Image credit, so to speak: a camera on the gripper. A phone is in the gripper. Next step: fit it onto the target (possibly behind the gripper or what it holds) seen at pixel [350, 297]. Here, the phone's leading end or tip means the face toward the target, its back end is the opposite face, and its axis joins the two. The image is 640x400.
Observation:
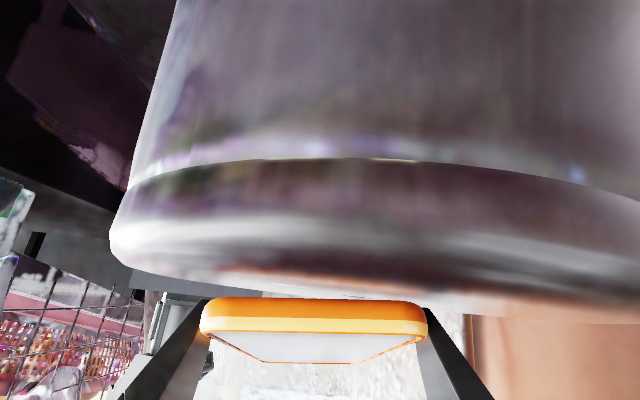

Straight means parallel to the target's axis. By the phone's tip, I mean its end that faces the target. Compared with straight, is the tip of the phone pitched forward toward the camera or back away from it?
The tip is pitched back away from the camera.

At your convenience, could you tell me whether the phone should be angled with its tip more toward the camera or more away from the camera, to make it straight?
Toward

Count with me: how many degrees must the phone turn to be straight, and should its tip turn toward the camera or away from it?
12 degrees, toward the camera.

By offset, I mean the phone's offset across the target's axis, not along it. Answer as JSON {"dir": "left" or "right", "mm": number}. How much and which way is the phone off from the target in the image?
{"dir": "left", "mm": 22}

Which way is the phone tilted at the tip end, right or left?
Left
